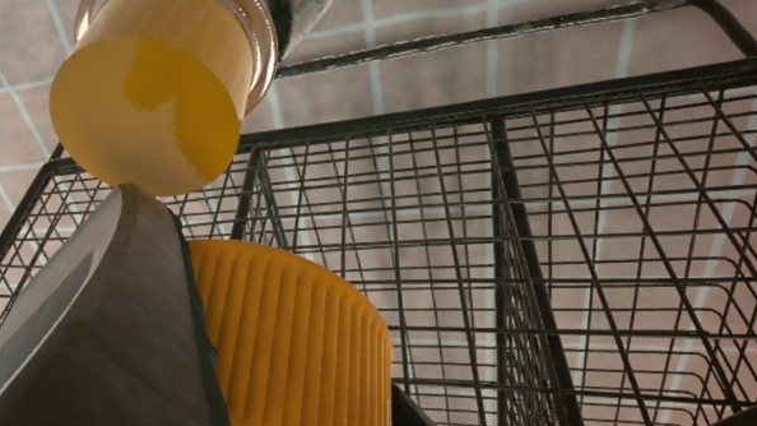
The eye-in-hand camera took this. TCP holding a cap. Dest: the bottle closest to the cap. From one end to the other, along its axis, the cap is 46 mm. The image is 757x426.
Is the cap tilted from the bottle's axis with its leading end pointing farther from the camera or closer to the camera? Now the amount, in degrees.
closer, 1°
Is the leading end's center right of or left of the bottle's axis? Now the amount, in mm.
right, 18 mm
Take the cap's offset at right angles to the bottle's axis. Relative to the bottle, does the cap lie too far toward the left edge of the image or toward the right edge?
It lies too far toward the right edge.
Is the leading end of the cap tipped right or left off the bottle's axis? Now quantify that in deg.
0°
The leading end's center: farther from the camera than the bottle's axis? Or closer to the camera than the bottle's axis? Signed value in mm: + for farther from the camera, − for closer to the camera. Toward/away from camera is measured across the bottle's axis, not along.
10
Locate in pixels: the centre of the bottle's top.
(141, 124)
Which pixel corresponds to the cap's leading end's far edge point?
(211, 395)
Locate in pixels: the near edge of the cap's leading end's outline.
(278, 244)
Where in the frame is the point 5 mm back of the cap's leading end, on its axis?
(233, 372)
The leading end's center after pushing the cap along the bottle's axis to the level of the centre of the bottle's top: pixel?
(256, 213)
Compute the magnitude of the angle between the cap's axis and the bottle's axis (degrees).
1°
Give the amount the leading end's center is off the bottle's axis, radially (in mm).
20 mm
